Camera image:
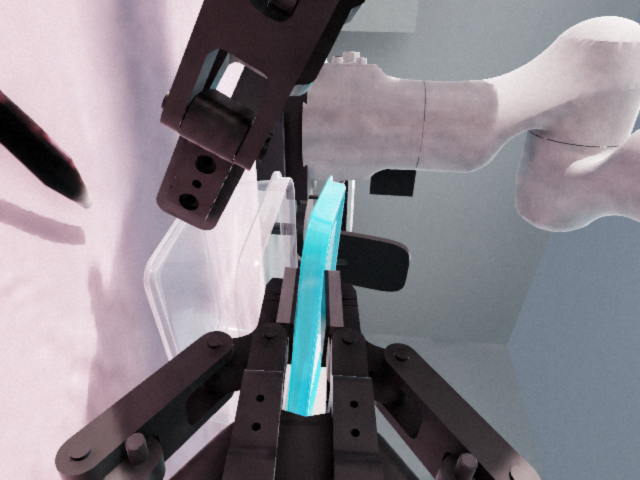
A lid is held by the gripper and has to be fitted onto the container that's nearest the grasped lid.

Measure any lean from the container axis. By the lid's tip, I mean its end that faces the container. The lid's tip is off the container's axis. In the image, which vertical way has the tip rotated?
Up
